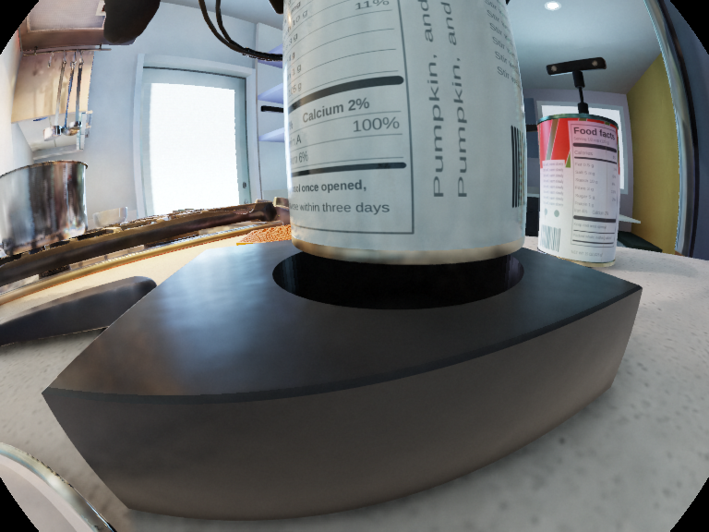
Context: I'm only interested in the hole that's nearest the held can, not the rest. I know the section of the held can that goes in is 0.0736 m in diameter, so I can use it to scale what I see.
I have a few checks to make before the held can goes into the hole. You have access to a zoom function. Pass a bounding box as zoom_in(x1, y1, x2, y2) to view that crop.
zoom_in(180, 0, 620, 440)
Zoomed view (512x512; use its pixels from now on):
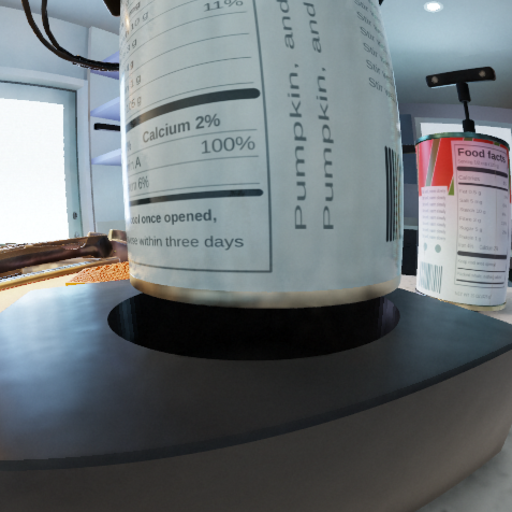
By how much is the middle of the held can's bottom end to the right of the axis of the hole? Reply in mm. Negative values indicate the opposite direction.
3.3
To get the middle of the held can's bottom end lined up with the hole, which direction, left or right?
Left
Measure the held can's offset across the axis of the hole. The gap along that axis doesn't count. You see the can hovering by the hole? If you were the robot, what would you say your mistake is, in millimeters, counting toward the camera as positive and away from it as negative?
-7.7 mm
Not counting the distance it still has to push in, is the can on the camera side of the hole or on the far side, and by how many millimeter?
On the far side, 7.7 mm.
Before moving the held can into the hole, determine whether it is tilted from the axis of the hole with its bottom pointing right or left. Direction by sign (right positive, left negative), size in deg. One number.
-1
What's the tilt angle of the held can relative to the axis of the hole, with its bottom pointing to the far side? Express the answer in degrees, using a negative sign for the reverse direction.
1
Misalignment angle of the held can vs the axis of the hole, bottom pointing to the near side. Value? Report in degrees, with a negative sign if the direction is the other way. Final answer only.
-1
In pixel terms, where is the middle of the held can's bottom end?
(265, 270)
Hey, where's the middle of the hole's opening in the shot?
(253, 301)
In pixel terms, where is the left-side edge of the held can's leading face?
(138, 272)
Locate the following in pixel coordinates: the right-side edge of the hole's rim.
(389, 300)
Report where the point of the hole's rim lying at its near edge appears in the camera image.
(249, 360)
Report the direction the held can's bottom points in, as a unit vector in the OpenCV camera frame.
[0.05, 0.96, 0.29]
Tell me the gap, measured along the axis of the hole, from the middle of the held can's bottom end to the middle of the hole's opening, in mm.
6.7
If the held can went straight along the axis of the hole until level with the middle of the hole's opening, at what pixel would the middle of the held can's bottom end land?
(265, 294)
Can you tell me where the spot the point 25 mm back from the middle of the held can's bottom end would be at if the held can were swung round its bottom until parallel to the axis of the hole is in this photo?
(261, 180)
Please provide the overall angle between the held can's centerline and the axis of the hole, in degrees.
2
